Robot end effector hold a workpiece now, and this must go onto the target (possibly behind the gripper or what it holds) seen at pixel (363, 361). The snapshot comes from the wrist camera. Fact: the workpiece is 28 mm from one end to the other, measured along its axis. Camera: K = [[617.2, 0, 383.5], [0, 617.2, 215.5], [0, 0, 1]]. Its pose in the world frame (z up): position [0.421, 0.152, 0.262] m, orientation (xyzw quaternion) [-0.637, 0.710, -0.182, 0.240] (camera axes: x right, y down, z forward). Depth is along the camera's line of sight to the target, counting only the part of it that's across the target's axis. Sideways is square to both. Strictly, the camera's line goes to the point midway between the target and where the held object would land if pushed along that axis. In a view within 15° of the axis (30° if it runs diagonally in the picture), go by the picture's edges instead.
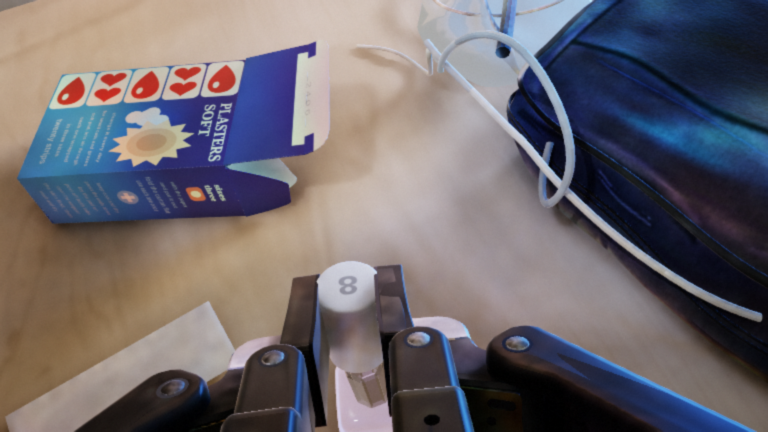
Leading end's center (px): (358, 346)
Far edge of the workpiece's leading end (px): (349, 322)
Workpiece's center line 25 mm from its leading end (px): (349, 291)
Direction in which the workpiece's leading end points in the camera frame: [0.07, 0.71, 0.70]
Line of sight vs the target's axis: 23 degrees
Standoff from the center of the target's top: 15.8 mm
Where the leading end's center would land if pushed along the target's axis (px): (366, 366)

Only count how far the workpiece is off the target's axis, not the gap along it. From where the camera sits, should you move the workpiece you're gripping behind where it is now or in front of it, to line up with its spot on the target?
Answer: Behind

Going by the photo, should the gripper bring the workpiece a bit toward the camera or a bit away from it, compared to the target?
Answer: A bit away from the camera, 1.7 mm.

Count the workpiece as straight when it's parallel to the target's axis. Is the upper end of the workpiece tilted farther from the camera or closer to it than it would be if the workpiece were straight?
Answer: farther

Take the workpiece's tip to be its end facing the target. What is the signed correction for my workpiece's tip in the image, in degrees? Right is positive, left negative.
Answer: 6°

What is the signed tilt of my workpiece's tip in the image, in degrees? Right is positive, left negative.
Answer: -6°

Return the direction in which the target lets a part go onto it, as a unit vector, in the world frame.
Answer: [0.00, 0.00, -1.00]

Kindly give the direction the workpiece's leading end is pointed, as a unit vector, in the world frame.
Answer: [-0.19, 0.05, -0.98]
